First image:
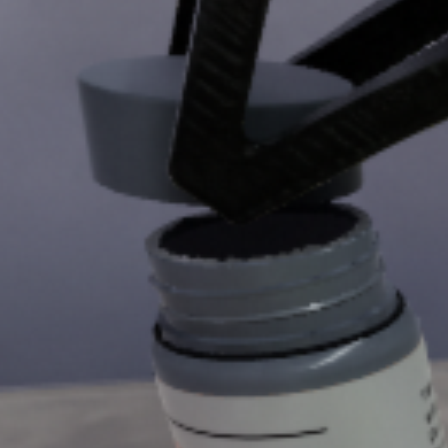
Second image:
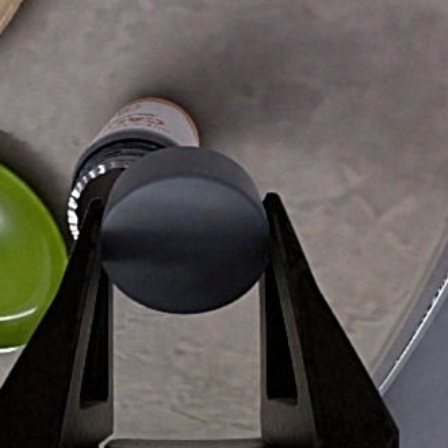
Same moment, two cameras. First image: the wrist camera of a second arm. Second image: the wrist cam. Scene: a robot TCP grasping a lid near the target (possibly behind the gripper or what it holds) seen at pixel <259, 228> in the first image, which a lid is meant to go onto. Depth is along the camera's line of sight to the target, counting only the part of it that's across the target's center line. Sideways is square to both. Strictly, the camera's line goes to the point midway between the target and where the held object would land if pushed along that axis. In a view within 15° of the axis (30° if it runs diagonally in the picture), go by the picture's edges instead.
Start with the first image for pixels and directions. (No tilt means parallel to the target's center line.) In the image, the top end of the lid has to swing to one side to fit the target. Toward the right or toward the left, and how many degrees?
Toward the left, 8°

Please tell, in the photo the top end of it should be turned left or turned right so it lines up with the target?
left

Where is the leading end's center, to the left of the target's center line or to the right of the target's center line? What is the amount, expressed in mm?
2.6 mm left

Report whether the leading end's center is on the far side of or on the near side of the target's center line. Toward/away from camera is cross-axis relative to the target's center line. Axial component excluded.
far side
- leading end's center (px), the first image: [231, 176]
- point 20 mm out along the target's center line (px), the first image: [231, 118]
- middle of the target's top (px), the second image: [128, 219]
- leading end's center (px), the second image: [184, 219]
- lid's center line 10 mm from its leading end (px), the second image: [184, 237]
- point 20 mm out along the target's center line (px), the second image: [119, 248]
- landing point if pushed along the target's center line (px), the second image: [184, 212]
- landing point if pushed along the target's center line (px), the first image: [238, 204]

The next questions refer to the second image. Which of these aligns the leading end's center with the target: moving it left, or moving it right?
left

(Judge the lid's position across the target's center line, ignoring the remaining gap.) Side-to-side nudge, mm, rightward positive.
-17.8 mm
